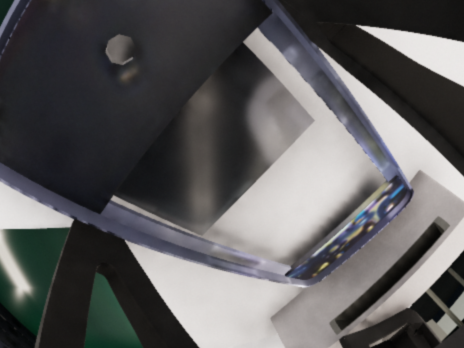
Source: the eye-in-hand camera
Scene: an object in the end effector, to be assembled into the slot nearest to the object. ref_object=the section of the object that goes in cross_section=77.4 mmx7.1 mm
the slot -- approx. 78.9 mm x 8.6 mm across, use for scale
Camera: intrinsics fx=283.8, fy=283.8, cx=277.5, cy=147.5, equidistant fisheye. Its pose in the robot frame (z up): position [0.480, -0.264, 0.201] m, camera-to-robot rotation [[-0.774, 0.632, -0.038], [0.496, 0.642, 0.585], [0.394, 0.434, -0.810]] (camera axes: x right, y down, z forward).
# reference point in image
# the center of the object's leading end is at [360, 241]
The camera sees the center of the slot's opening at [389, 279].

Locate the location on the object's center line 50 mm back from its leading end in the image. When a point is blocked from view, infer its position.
[314, 215]

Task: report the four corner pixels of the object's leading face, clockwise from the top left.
[311, 275], [403, 193], [411, 201], [316, 284]

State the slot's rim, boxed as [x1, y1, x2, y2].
[333, 221, 445, 330]

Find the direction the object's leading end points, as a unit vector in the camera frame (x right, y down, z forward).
[0.60, 0.47, 0.65]

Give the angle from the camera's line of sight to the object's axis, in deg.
25°

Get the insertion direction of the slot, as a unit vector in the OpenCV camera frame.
[0.64, 0.50, 0.58]

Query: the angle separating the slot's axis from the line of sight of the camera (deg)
21°

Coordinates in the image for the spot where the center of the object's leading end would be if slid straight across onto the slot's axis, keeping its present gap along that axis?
[379, 275]

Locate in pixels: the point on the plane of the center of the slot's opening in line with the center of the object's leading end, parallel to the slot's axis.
[371, 247]

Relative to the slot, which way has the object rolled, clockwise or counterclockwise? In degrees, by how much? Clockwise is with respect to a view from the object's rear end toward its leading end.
Clockwise, 5°

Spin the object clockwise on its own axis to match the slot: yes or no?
No

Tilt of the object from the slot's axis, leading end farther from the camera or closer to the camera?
Farther

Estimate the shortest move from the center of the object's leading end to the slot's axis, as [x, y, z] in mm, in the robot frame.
[4.4, 0.9, 22.4]

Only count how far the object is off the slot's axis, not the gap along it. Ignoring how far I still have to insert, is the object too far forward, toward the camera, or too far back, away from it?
It's too far back.
